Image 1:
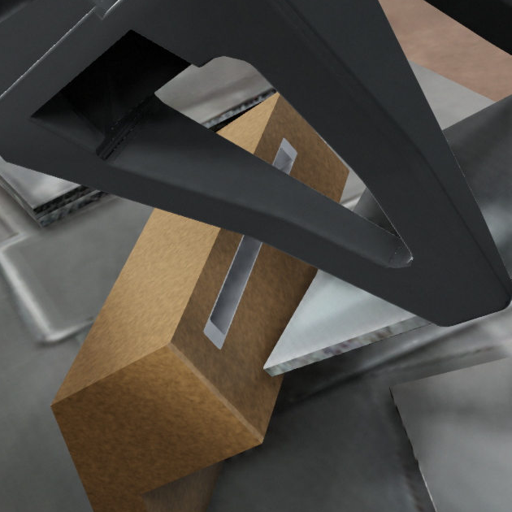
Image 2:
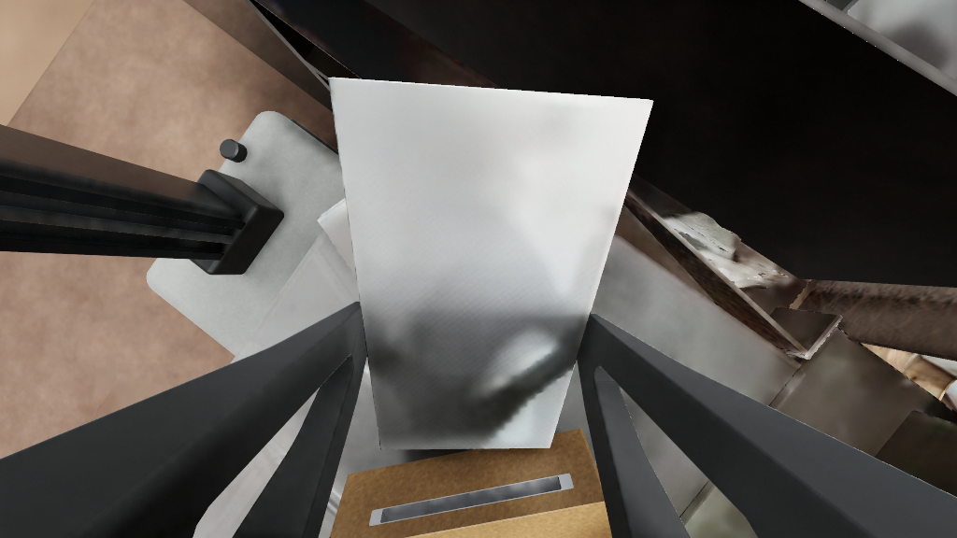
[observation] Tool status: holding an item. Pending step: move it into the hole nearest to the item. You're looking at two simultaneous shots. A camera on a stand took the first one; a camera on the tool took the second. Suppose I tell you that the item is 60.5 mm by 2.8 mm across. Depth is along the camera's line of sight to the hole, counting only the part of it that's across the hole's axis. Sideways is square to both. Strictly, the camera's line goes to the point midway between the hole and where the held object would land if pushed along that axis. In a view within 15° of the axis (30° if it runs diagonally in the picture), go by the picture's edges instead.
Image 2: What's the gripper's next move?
Swing the item's back end 14° left and 11° away from the camera, pivoting on its leading end. Shift the item 6.1 mm left and 11.8 mm towards the camera. Then guide it straight in.
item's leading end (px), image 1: (330, 262)
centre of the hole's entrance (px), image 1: (255, 232)
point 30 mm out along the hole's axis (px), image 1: (372, 166)
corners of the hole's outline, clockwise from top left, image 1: (280, 146), (293, 160), (224, 335), (209, 319)
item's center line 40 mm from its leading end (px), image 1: (476, 198)
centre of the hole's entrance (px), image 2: (469, 499)
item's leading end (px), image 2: (466, 445)
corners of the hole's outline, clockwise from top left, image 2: (382, 509), (558, 476), (561, 489), (380, 523)
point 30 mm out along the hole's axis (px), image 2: (445, 442)
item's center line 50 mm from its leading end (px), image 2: (475, 342)
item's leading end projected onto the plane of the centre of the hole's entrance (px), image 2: (473, 462)
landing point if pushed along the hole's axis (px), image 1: (293, 281)
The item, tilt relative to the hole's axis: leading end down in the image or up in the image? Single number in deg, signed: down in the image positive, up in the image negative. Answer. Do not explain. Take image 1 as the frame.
-2
